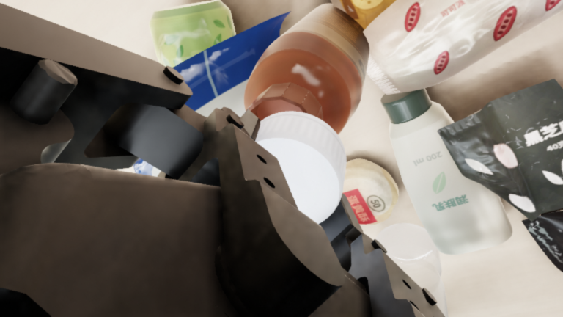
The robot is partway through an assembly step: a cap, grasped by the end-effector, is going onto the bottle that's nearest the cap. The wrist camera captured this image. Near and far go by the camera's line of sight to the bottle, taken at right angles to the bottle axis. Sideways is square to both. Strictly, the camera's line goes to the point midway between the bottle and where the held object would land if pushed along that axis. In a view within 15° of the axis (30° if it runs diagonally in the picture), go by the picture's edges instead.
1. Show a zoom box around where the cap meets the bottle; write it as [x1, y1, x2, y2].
[210, 50, 420, 260]
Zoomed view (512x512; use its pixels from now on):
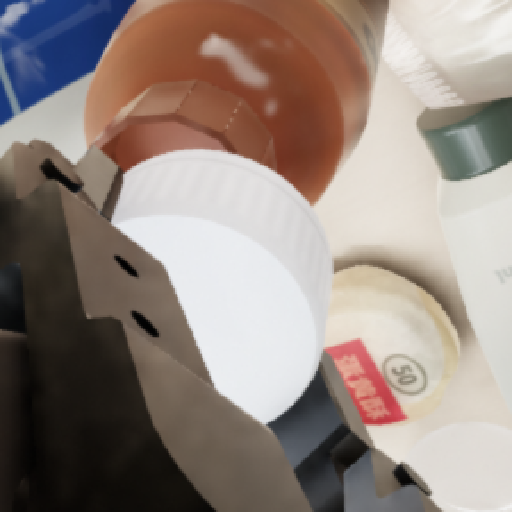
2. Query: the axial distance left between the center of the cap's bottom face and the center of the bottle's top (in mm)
15 mm
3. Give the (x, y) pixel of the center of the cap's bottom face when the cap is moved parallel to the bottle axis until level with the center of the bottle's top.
(228, 216)
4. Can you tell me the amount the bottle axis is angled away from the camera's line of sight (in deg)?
30°
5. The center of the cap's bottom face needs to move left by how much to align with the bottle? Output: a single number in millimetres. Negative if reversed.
+10
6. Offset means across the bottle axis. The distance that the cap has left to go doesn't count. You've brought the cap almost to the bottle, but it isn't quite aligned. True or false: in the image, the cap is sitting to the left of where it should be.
False
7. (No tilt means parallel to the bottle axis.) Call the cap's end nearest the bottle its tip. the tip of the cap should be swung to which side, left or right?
right
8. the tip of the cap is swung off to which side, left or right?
left
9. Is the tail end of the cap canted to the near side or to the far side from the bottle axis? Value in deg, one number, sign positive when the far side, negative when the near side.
-1
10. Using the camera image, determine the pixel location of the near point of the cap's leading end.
(263, 160)
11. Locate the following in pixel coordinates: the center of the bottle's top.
(168, 203)
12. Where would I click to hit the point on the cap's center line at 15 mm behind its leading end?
(189, 312)
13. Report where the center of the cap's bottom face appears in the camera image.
(208, 260)
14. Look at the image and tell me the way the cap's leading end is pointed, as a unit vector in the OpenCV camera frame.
[0.21, -0.49, 0.84]
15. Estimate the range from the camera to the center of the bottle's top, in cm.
15.4 cm
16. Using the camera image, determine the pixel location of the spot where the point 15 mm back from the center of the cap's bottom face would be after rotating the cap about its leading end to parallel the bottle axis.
(185, 312)
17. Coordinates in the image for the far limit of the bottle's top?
(134, 273)
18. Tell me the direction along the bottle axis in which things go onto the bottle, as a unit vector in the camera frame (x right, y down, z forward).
[0.25, -0.49, 0.83]
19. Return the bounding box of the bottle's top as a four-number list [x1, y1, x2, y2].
[78, 112, 262, 284]
